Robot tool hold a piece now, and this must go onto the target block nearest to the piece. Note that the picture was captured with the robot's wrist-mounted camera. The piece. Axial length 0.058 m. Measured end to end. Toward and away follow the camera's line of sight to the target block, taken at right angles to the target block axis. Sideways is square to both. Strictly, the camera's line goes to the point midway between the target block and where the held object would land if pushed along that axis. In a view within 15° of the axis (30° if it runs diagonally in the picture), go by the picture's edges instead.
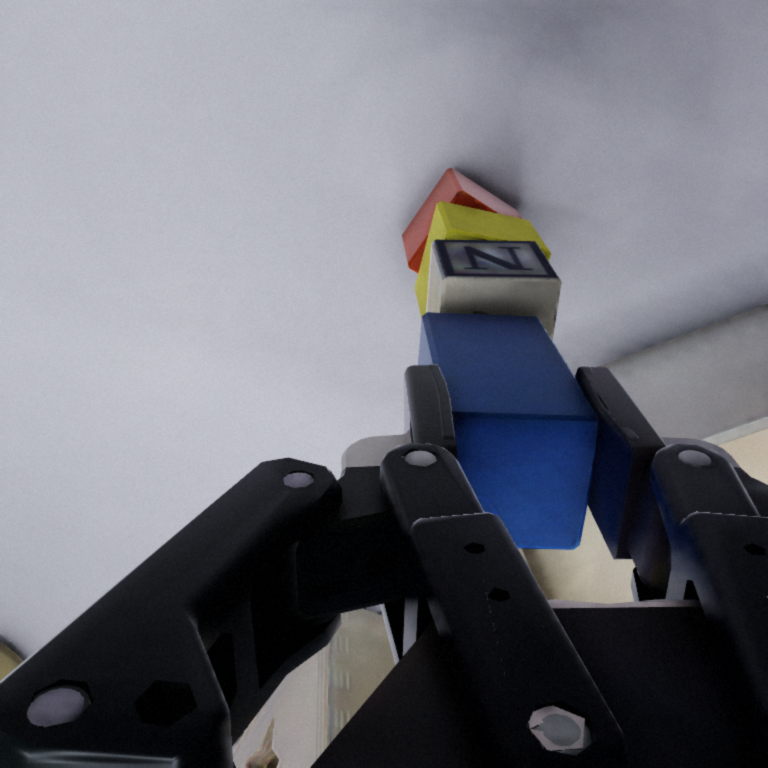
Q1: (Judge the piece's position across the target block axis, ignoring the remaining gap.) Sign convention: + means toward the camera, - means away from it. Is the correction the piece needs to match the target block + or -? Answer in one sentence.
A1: The correction is +.
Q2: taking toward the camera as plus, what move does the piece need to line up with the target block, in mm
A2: +5.2 mm
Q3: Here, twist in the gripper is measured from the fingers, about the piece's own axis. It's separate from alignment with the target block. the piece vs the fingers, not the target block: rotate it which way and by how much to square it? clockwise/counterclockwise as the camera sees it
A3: counterclockwise, 2°
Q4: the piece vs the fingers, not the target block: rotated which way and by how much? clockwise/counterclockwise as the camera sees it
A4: clockwise, 2°
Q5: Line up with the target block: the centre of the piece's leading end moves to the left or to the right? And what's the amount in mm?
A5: Right, 8.1 mm
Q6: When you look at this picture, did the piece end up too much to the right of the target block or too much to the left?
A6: left
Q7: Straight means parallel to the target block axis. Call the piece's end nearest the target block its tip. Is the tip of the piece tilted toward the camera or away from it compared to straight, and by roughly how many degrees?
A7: Away from the camera, 5°
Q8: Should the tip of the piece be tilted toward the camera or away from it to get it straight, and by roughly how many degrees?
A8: Toward the camera, 5°
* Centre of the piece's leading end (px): [475, 368]
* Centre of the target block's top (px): [497, 332]
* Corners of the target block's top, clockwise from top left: [443, 275], [563, 278], [546, 385], [434, 384]
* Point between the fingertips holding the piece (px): [503, 406]
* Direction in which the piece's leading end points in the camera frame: [-0.03, -0.40, 0.92]
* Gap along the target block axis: 4.2 mm
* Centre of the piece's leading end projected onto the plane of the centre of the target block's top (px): [472, 360]
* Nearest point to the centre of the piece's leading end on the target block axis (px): [499, 340]
